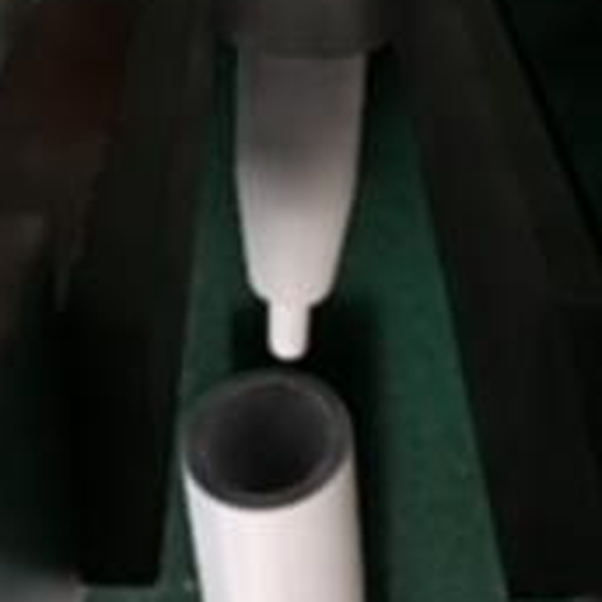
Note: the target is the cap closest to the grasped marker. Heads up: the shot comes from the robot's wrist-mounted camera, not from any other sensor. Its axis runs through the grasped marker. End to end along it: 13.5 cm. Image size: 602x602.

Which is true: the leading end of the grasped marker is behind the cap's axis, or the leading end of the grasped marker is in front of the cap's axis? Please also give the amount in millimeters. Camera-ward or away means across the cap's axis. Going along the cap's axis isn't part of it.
behind, 3 mm
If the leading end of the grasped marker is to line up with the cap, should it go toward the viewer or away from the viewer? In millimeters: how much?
toward, 3 mm
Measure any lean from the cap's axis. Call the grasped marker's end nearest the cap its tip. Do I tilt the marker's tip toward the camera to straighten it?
Yes.
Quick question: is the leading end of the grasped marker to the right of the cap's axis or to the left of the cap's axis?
right
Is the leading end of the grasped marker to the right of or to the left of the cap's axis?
right
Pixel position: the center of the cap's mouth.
(266, 433)
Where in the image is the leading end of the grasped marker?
(287, 354)
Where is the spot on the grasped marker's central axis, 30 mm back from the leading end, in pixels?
(302, 44)
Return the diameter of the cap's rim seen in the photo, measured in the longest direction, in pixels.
131 px
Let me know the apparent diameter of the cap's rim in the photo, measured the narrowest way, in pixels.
108 px
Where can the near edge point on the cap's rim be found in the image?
(271, 491)
